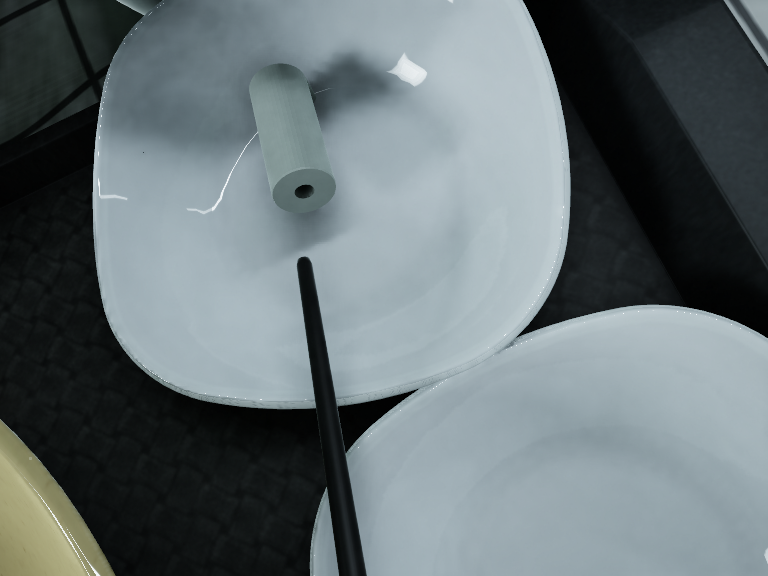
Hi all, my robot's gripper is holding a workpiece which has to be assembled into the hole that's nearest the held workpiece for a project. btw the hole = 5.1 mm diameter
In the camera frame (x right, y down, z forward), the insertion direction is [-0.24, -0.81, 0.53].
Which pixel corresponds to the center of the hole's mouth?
(304, 191)
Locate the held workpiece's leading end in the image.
(303, 258)
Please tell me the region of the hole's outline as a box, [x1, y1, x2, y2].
[294, 184, 314, 198]
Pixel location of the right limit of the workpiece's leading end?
(310, 257)
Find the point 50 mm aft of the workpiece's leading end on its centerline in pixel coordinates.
(335, 461)
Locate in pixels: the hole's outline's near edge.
(303, 184)
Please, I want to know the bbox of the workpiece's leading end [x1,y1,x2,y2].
[296, 254, 310, 262]
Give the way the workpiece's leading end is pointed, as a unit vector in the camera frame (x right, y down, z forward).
[-0.19, -0.85, 0.50]
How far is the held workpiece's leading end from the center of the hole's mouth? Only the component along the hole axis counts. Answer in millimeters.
20.7 mm
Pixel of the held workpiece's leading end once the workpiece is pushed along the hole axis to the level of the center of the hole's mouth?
(288, 194)
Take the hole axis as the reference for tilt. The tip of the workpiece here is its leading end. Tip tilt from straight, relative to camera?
3° toward the camera.
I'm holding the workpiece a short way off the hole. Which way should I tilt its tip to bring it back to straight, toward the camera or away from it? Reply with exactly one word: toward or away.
away
